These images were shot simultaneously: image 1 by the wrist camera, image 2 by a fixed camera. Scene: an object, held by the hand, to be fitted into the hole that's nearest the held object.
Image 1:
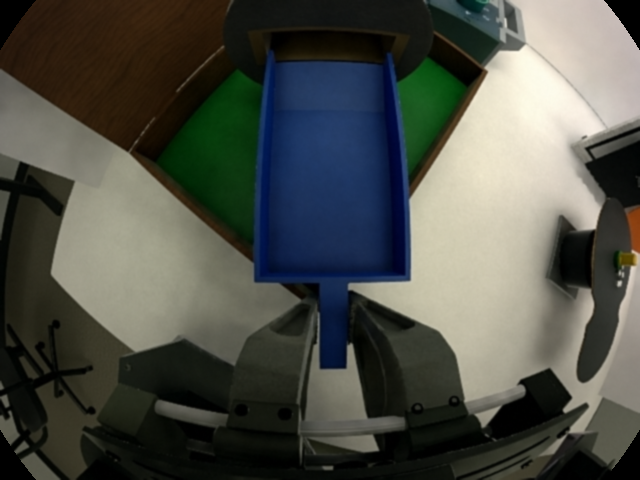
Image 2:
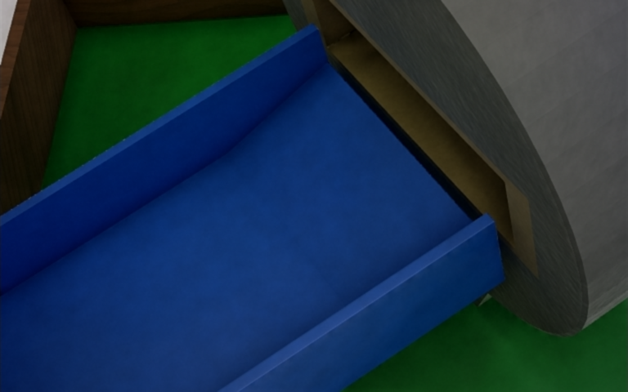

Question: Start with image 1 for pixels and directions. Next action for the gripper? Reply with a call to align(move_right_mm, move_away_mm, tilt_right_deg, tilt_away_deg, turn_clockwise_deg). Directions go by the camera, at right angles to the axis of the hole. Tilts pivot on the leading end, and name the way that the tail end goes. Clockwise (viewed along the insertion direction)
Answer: align(0.1, -12.3, 1, 1, 1)
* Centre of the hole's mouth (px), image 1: [328, 45]
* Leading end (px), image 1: [329, 61]
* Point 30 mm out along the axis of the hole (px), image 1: [330, 80]
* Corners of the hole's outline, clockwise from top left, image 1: [261, 32], [396, 36], [385, 63], [268, 61]
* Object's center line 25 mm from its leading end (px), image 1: [330, 89]
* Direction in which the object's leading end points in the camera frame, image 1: [0.00, -1.00, 0.05]
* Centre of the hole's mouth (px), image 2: [406, 107]
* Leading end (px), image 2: [405, 146]
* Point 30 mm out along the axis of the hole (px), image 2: [303, 176]
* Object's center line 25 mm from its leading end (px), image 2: [321, 201]
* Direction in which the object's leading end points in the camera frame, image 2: [0.83, -0.54, 0.16]
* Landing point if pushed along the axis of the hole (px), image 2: [416, 139]
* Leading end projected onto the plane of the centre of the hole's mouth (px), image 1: [329, 57]

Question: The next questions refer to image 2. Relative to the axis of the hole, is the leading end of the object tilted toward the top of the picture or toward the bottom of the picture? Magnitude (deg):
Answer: 0.9 degrees down
